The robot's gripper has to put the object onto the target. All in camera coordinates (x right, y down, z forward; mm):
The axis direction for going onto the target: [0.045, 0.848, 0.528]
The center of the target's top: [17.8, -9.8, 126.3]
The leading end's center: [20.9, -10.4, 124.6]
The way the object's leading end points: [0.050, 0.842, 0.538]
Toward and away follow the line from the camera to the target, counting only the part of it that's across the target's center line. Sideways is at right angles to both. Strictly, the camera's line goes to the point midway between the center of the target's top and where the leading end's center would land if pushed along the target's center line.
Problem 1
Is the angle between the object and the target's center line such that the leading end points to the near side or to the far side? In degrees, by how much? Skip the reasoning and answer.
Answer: far side, 1°

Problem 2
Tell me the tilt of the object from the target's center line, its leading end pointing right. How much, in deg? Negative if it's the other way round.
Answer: 0

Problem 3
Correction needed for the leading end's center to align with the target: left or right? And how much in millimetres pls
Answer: left, 3.3 mm

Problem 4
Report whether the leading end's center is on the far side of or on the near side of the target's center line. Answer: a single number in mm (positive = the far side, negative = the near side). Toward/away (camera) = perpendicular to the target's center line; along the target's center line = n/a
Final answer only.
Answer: -0.7
